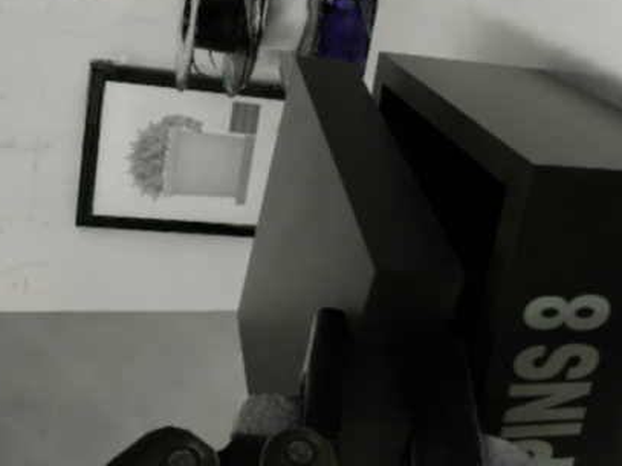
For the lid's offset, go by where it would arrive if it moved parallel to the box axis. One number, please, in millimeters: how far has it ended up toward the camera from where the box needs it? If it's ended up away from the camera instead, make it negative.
-13.2 mm
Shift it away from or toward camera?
Toward
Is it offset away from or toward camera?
Away
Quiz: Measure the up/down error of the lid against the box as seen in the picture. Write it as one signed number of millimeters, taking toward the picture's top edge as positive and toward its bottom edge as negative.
-7.2 mm
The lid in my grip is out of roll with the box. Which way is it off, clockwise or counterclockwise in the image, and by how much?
Clockwise, by 12°.
